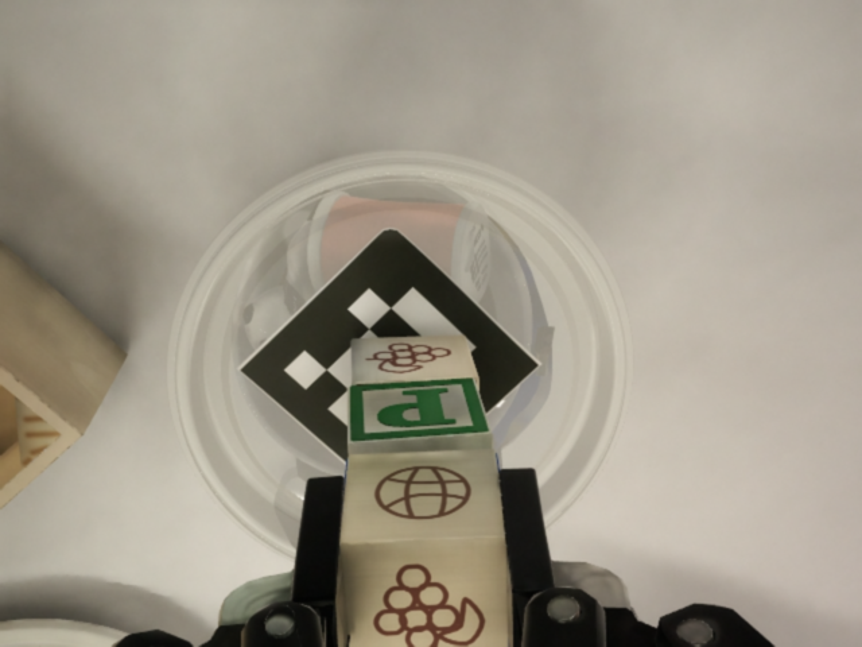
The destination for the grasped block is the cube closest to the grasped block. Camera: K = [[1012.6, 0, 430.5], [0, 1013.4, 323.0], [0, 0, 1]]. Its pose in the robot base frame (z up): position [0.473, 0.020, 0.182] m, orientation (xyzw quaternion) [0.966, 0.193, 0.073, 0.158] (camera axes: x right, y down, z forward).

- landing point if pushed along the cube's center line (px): (422, 501)
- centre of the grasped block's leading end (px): (424, 513)
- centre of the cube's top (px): (423, 501)
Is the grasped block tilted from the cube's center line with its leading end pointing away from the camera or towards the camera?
towards
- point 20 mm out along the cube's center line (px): (431, 554)
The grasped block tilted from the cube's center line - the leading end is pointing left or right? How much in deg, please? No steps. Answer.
right, 4°
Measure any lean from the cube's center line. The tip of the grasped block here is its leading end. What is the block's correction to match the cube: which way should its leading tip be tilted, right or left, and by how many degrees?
Left, 4 degrees
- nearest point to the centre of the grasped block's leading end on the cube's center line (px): (425, 513)
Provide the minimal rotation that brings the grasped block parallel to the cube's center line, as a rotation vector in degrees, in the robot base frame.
[-5, 2, 0]
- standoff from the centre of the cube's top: 5.0 mm
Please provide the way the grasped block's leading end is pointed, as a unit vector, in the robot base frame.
[0.03, 0.09, -1.00]
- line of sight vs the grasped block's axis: 34°
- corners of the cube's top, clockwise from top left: (346, 441), (493, 430), (496, 557), (355, 568)
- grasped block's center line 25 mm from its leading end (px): (426, 593)
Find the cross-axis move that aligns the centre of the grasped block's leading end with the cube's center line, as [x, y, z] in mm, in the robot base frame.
[0.2, 0.0, 0.0]
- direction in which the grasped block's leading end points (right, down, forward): [-0.02, -0.40, 0.92]
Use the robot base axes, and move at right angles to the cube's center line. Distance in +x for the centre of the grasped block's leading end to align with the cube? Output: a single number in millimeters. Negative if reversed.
+0.2
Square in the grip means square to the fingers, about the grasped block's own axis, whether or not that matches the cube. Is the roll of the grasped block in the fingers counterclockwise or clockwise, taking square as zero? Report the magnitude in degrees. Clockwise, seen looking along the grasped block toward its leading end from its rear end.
clockwise, 1°
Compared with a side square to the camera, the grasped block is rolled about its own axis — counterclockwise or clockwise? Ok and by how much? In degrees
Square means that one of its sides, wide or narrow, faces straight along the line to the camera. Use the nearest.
counterclockwise, 1°
